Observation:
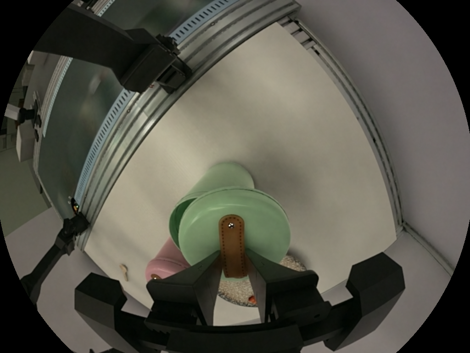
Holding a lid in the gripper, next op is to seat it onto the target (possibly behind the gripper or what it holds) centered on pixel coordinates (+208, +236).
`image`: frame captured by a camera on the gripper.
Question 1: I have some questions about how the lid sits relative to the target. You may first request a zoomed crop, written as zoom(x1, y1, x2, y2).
zoom(110, 120, 330, 340)
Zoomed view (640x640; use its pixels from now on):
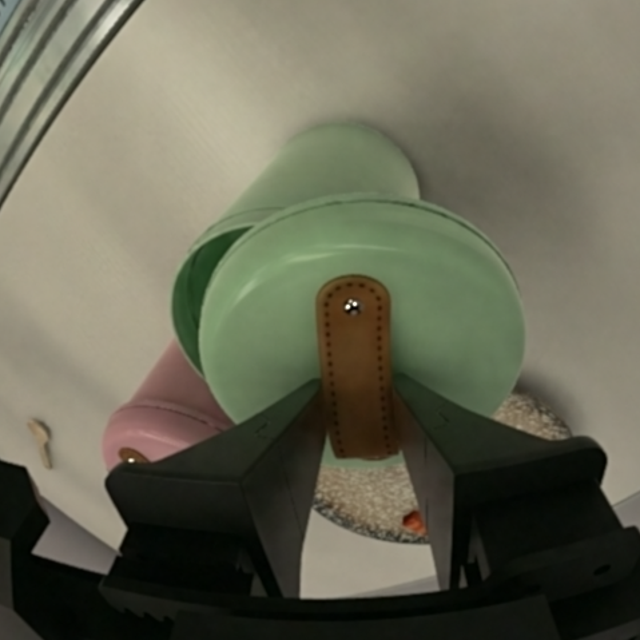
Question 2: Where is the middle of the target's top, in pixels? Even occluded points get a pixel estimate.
(287, 339)
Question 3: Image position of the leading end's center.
(362, 339)
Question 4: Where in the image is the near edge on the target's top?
(312, 227)
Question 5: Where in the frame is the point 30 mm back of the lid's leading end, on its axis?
(366, 401)
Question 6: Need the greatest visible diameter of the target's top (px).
258 px
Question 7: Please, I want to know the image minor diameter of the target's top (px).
194 px
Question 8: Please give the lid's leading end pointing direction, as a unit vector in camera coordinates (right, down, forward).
[-0.03, -0.33, 0.94]
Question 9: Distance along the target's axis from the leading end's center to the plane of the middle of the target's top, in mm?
13.8 mm
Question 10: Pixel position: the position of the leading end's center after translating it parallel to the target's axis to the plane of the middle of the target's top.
(366, 316)
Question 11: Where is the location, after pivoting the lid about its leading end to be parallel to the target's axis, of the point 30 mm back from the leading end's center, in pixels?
(353, 399)
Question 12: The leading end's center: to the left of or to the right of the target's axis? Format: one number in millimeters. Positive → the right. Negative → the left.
27.0
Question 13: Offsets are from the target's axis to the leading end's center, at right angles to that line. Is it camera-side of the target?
Yes.
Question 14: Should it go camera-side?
No.
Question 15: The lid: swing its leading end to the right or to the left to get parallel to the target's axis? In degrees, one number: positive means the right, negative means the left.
8
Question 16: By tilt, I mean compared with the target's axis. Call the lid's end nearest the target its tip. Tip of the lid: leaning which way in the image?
Left
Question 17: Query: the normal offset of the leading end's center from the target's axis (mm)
34.3 mm
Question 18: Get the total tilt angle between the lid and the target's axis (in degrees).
8°
